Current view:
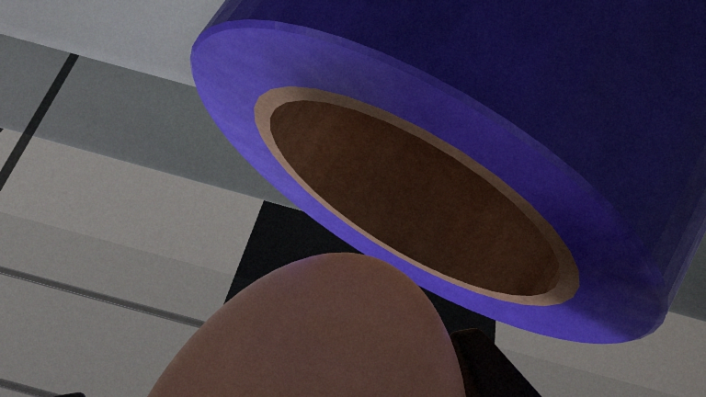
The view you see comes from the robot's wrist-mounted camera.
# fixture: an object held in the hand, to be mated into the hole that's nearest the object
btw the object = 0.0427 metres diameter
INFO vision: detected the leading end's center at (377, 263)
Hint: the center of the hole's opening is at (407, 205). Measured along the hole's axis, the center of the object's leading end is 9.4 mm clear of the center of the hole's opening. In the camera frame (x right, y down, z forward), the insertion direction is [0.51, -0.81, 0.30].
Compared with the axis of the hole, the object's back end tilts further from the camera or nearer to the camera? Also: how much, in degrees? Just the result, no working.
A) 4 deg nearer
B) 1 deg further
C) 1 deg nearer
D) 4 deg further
A

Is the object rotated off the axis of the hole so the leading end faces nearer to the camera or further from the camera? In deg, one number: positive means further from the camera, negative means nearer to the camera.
+4

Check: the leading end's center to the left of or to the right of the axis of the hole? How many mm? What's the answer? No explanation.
0.6 mm right

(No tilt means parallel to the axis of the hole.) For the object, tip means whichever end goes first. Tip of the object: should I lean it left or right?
Right.
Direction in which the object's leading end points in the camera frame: [0.35, -0.86, 0.37]
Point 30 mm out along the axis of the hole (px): (295, 390)
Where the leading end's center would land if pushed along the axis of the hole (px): (410, 209)
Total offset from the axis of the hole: 0.8 mm
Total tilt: 10 deg
